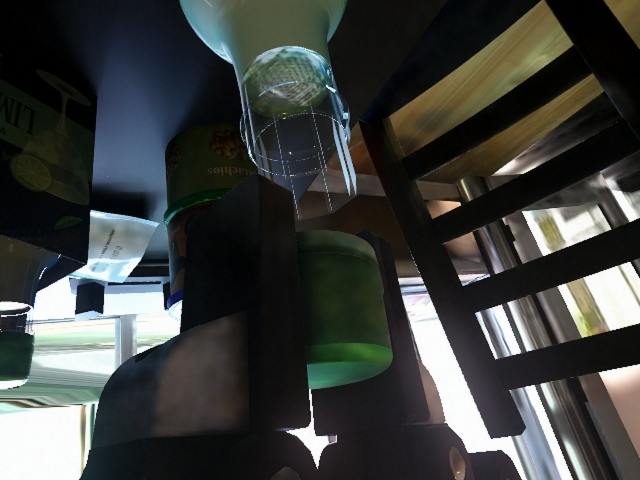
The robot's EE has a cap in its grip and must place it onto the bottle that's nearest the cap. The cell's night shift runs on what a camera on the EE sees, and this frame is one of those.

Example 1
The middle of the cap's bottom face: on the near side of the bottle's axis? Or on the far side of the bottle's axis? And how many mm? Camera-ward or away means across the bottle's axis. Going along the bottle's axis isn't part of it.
Near side, 2.3 mm
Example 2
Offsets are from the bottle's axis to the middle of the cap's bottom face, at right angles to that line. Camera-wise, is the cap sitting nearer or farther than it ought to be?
nearer
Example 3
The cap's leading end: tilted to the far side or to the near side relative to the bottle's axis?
Far side
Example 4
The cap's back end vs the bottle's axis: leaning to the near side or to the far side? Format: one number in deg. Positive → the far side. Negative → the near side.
-6.5
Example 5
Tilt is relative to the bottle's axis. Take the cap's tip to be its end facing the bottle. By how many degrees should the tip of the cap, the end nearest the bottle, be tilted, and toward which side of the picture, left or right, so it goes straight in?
4.3° to the left
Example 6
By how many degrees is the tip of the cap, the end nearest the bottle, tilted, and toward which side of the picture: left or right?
4.3° to the right
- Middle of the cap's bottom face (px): (308, 264)
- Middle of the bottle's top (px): (311, 196)
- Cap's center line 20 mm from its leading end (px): (320, 373)
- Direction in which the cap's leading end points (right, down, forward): [-0.11, -0.86, 0.49]
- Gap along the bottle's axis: 15.5 mm
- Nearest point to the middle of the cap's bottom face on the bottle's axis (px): (326, 265)
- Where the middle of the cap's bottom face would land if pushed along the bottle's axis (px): (294, 194)
